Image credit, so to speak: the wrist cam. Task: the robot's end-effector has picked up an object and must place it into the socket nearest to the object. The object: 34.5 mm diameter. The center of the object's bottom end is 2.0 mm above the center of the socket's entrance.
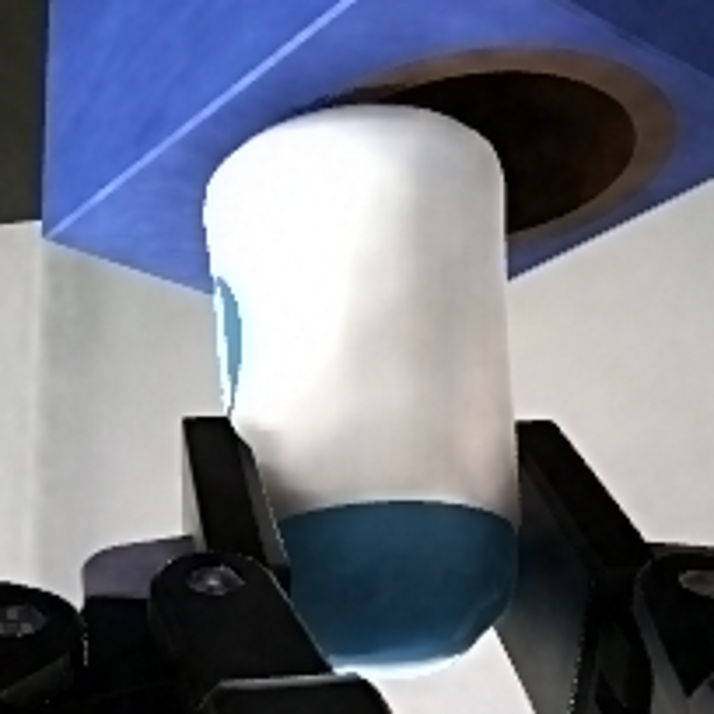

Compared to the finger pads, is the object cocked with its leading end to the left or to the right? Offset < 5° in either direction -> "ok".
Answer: ok
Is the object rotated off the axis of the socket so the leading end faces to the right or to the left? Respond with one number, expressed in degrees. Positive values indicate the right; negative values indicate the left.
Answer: -1
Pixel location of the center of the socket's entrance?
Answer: (470,165)
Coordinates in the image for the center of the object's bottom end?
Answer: (349,176)
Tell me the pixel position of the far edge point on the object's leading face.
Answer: (358,243)
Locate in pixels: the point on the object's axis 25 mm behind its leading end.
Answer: (364,368)
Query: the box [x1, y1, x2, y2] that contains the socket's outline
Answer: [313, 71, 635, 242]
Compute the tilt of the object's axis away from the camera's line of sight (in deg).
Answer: 59°
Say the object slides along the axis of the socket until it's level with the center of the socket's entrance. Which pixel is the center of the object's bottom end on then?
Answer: (348,162)
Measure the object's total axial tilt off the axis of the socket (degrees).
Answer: 1°
